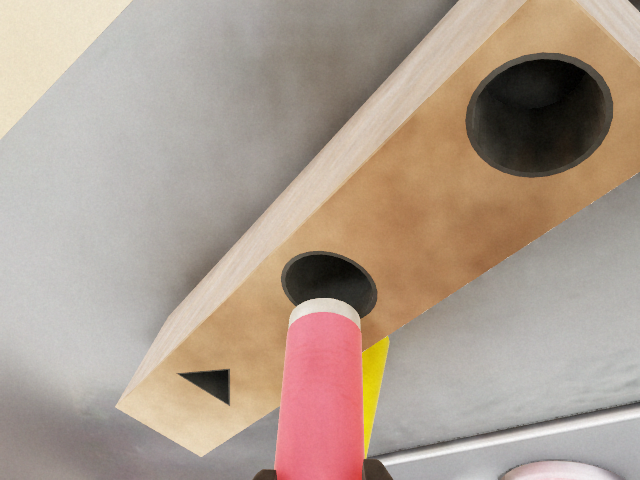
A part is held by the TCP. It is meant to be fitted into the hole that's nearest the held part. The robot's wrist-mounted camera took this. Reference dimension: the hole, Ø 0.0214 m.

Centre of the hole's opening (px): [328, 288]
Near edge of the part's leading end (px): [332, 297]
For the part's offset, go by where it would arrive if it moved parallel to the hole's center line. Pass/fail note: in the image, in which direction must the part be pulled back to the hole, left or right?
Left
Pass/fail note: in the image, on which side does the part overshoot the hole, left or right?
Right
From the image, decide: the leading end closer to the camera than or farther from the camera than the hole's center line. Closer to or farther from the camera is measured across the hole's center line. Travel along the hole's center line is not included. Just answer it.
Farther
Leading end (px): [324, 320]
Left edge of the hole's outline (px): [285, 274]
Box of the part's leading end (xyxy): [289, 296, 360, 343]
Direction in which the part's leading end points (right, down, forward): [0.03, -0.66, 0.75]
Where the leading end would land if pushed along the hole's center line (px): [329, 307]
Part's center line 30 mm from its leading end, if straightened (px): [290, 430]
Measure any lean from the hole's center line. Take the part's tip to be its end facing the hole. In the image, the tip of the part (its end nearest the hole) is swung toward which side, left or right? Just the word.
left
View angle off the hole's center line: 47 degrees
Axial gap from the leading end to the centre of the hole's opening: 4.5 mm
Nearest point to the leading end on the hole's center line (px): [323, 302]
